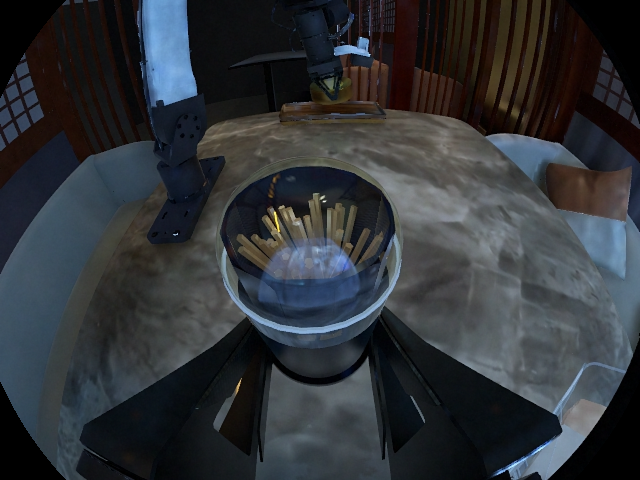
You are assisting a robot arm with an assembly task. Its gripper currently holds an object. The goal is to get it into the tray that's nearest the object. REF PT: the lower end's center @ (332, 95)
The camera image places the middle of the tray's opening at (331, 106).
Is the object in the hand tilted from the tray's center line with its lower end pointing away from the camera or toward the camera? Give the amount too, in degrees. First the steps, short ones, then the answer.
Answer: If it were straight, the object would be seen about 76° from end-on
It's seen about 65° from end-on
Its tail end leans 76 - 65 = 11° toward the camera, so its lower end points away from the camera
Answer: away, 11 degrees

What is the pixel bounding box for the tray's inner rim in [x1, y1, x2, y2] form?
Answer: [279, 101, 385, 116]

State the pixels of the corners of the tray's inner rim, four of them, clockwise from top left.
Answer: (284, 103), (375, 101), (385, 114), (279, 116)

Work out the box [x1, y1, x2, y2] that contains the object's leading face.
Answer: [312, 87, 353, 105]

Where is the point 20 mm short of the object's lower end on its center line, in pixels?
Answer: (331, 88)

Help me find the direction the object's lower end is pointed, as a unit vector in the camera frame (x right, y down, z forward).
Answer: [0.17, 0.50, 0.85]

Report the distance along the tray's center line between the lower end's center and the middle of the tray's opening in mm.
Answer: Unclear from this far: probably 0 to 61 mm. A closer look would help.

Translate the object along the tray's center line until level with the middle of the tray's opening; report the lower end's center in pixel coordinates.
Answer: (332, 106)

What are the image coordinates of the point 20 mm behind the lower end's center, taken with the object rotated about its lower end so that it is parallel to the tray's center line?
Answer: (332, 87)
